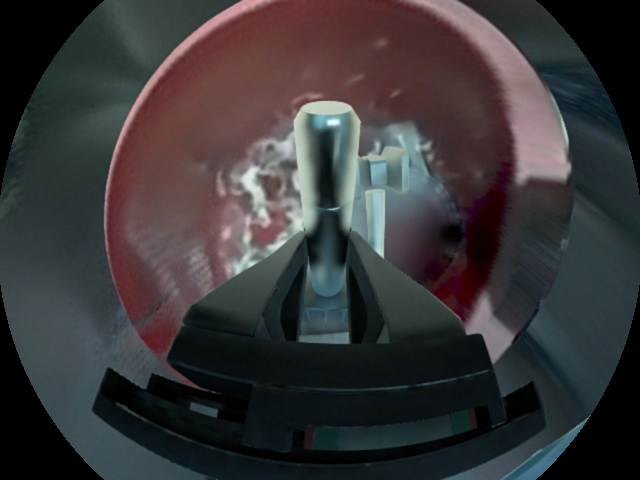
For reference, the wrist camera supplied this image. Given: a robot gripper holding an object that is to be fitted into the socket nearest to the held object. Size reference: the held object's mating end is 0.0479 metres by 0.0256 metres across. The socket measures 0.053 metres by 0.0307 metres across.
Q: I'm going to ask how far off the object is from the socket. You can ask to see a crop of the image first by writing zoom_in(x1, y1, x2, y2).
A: zoom_in(160, 60, 490, 390)
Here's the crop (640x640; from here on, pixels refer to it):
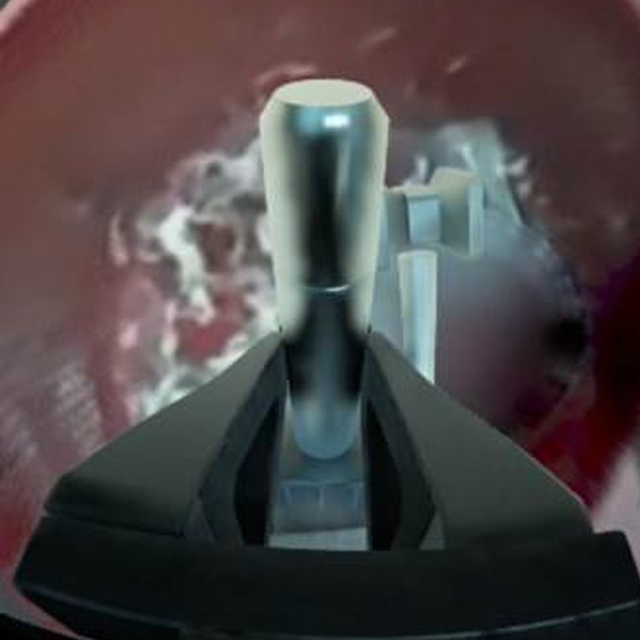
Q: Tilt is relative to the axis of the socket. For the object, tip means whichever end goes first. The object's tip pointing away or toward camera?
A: toward
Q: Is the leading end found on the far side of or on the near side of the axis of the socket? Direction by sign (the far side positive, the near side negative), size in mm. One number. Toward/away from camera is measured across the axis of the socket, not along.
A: 0.2
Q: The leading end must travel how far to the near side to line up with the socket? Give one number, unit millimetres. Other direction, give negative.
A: 0.2
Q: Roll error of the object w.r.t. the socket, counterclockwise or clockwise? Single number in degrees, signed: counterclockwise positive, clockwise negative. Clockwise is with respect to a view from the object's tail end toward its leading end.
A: -9
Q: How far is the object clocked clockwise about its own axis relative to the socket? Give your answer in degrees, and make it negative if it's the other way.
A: 9
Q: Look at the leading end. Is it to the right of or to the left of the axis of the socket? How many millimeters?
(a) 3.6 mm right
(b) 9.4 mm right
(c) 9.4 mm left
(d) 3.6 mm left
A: d
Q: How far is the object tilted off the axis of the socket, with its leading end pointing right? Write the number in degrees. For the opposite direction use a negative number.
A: 1
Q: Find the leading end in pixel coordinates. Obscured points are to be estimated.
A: (323, 478)
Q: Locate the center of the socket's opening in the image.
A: (331, 496)
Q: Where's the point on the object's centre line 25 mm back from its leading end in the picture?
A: (324, 450)
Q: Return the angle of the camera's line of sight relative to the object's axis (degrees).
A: 22°
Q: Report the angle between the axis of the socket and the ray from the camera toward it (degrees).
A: 16°
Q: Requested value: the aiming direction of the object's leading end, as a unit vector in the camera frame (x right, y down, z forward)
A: [0.02, 0.63, 0.78]
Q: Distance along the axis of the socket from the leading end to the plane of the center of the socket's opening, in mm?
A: Unclear at this size: roughly 19 to 39 mm. A closer look would settle it.
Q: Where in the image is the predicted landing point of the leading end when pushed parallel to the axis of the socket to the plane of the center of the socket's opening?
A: (322, 494)
